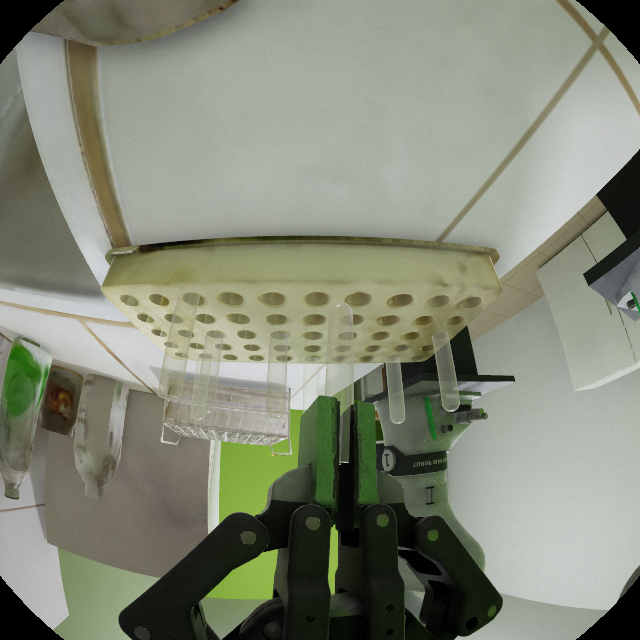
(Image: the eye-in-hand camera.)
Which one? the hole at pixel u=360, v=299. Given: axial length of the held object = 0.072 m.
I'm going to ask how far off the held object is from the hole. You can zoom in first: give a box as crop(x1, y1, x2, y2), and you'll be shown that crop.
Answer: crop(270, 280, 400, 410)
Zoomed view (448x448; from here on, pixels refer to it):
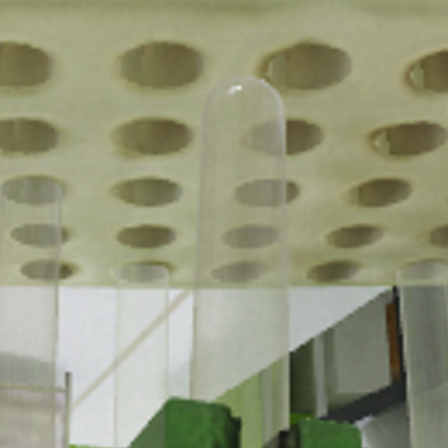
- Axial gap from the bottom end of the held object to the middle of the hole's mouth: 3 mm
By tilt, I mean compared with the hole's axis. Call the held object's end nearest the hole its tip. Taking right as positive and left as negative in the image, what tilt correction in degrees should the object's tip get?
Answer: -2°
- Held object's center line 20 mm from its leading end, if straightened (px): x=250, y=218
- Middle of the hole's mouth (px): x=310, y=68
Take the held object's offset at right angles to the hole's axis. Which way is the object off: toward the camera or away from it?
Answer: Toward the camera, 2 mm.
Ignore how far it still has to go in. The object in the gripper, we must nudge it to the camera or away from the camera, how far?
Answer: Away from the camera, 2 mm.
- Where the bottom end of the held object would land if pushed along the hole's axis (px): x=243, y=63
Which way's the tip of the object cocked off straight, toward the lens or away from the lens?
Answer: Away
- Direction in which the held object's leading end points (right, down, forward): [0.05, -0.82, 0.57]
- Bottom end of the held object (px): x=244, y=84
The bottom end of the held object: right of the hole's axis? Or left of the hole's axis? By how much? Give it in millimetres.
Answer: 9 mm left
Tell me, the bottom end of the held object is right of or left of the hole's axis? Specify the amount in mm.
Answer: 9 mm left
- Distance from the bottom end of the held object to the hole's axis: 10 mm
